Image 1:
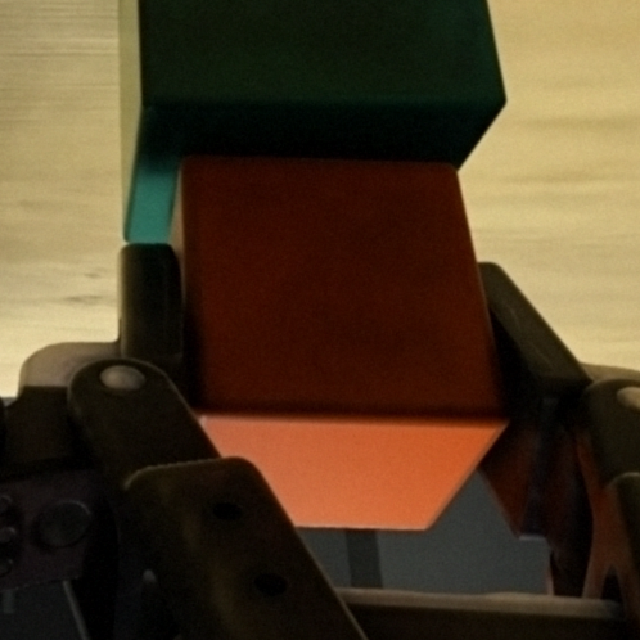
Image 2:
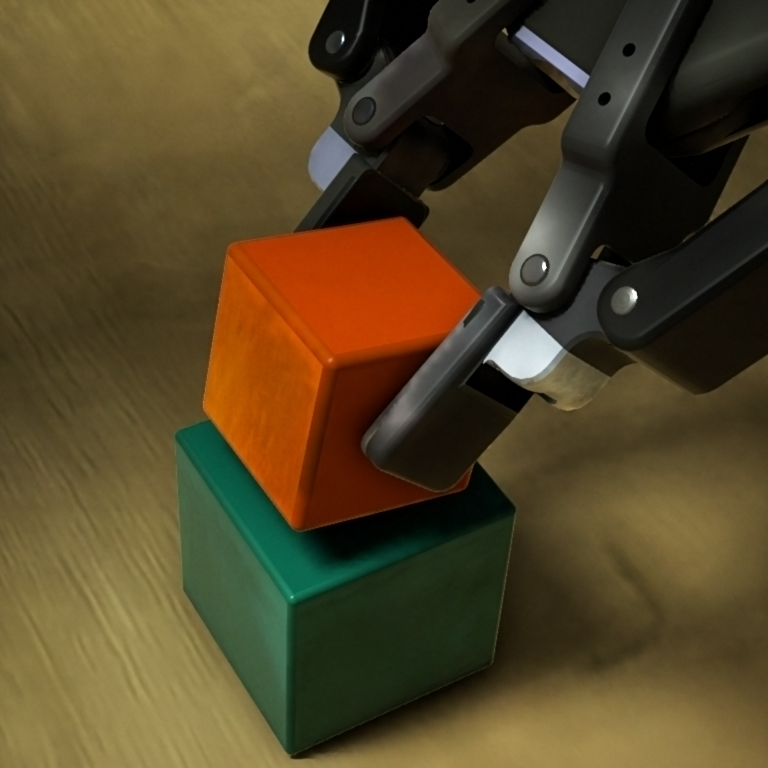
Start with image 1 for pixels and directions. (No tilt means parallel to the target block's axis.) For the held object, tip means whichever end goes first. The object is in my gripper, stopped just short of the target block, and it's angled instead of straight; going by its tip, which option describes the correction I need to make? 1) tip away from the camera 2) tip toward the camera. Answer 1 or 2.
2
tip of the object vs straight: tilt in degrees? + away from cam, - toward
+11°
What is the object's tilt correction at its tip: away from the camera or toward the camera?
The tip needs 11° toward the camera.
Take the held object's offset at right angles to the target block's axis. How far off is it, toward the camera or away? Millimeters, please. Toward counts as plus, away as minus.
-2.8 mm
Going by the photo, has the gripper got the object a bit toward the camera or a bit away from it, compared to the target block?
A bit away from the camera, 2.8 mm.
